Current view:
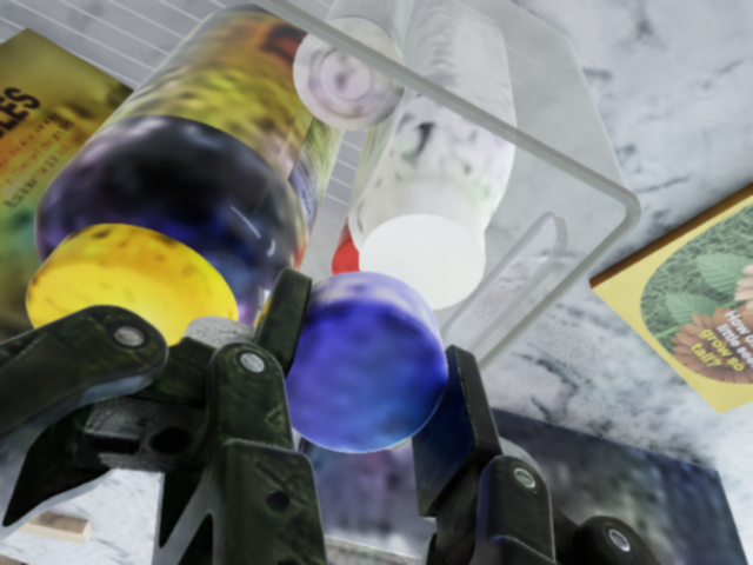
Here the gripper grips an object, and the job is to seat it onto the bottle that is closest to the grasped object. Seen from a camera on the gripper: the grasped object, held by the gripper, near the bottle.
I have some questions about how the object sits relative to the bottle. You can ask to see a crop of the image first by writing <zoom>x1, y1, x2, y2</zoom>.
<zoom>190, 90, 580, 480</zoom>
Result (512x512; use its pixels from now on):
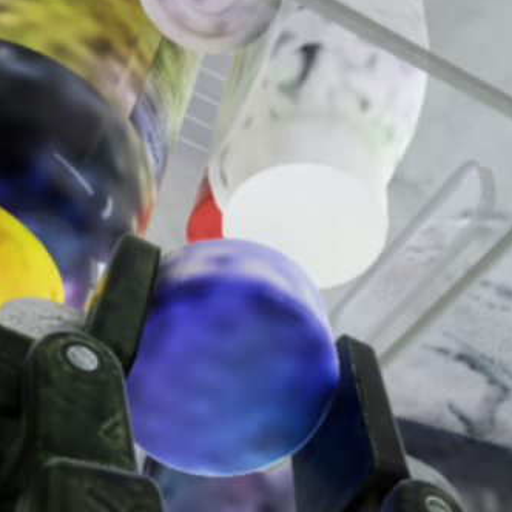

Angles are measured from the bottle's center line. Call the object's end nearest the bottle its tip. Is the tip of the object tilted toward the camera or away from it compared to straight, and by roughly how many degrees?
Away from the camera, 18°

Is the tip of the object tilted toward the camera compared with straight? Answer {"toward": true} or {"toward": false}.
{"toward": false}

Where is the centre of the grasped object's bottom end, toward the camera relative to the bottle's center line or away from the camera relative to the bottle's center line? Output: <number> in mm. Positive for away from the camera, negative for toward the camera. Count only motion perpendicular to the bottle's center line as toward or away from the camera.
-1

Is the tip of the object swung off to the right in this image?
No.

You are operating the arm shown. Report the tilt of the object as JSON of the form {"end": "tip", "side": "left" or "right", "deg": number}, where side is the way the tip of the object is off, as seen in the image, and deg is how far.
{"end": "tip", "side": "left", "deg": 6}

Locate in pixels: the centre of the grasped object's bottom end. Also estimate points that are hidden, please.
[222, 334]

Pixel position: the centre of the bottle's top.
[303, 231]

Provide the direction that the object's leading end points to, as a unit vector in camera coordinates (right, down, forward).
[-0.02, -0.41, 0.91]

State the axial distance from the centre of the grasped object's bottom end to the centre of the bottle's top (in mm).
33 mm

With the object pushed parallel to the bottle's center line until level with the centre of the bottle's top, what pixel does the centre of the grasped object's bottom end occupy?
[243, 220]

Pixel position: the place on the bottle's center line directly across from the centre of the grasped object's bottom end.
[292, 346]

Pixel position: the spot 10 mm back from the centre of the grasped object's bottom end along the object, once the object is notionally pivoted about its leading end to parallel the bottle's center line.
[214, 375]
